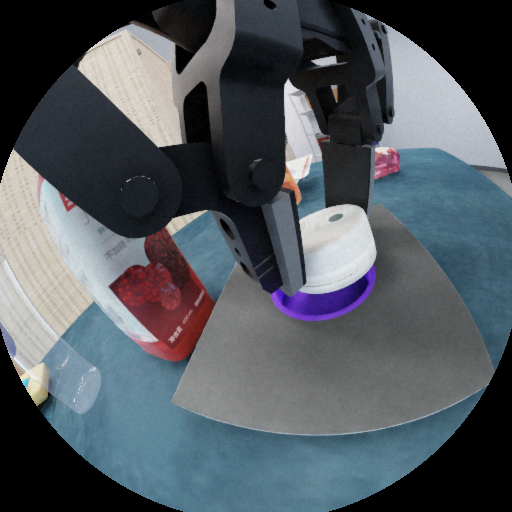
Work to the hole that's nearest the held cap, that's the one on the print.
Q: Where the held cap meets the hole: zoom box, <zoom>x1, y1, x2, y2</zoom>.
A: <zoom>240, 160, 460, 380</zoom>
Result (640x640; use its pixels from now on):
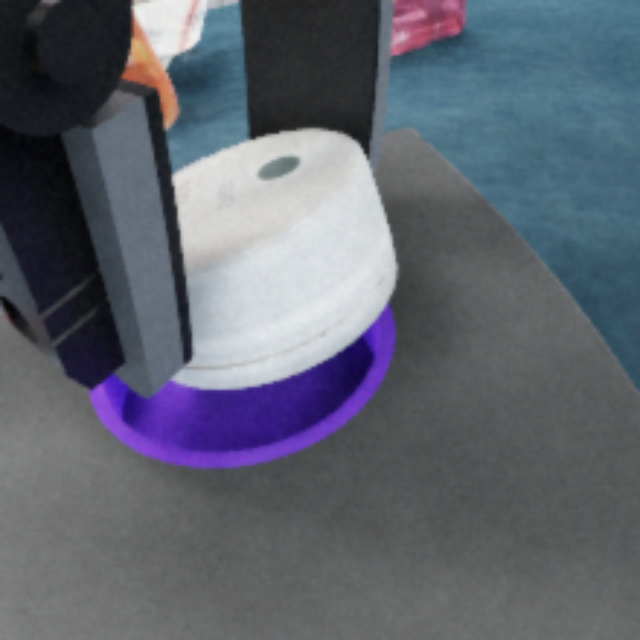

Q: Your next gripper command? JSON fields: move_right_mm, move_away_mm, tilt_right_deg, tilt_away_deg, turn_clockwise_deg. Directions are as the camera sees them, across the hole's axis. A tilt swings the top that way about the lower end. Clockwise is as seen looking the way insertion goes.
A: {"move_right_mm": -5.7, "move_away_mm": -3.2, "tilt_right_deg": 8, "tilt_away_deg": -6, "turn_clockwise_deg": 0}

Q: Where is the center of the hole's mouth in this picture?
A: (236, 335)

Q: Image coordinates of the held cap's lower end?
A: (265, 294)

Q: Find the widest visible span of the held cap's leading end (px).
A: 267

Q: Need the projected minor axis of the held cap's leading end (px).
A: 143

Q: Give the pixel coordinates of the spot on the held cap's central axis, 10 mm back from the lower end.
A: (242, 237)

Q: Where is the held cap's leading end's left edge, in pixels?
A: (144, 339)

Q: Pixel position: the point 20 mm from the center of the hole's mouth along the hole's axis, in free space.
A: (205, 219)

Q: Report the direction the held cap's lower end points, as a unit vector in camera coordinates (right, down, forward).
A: [0.49, 0.81, 0.32]

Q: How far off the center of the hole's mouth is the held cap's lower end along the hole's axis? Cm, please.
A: 0.37 cm

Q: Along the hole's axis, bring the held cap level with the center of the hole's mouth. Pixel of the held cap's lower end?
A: (269, 313)

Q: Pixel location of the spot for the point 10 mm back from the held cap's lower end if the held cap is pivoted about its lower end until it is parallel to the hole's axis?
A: (253, 237)

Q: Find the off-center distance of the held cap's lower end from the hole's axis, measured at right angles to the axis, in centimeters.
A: 0.65
